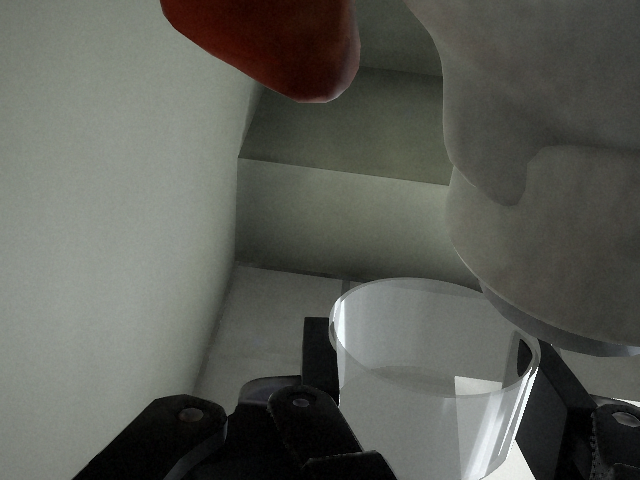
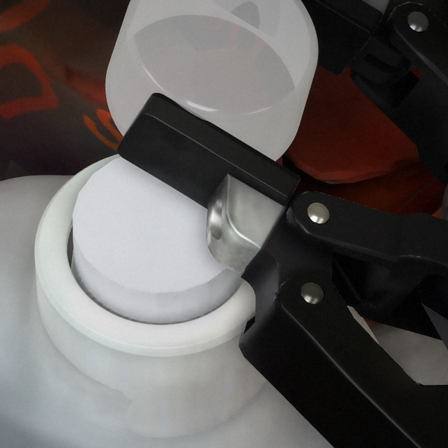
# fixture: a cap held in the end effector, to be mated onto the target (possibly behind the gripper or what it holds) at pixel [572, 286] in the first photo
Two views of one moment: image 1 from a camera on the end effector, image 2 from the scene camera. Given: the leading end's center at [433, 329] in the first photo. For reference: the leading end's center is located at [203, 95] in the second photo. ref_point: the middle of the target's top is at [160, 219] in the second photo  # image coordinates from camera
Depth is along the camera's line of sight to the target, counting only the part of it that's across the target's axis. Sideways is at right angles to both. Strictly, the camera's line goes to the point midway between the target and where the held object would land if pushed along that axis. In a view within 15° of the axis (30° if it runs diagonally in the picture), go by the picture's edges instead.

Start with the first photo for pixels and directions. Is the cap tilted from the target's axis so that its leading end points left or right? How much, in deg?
Left, 5°
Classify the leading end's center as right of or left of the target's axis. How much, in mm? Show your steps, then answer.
Leading end at [433, 329], target at [572, 286]
Gap along the axis ≈ 15.8 mm
Pushed straight on, it lands at [447, 273]
Its miss has a component of 122.2 px left
Scale that way ≈ 5.04 px/mm
Offset = 122.2 / 5.04 = 24.2 mm
Final answer: Left, 24.2 mm
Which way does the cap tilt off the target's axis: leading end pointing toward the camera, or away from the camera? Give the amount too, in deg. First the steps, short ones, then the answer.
Leading end at [433, 329]
20 mm back along its center line: [420, 401]
If it were straight, that would be at [417, 390]
The difference has a component of 9.8 px toward the camera
At about 3.2 px/mm, that's 9.8 / 3.2 = 3.1 mm
Its back end leans asin(3.1 / 20) = 9° that way, so its leading end points away from the camera
Final answer: Away, 9°
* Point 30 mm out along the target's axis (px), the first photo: [532, 384]
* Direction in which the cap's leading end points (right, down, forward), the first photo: [0.08, -0.89, -0.45]
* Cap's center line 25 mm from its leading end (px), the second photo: [223, 36]
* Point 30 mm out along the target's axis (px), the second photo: [161, 142]
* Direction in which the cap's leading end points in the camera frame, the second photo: [-0.15, 0.48, 0.86]
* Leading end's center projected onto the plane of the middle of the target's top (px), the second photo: [202, 135]
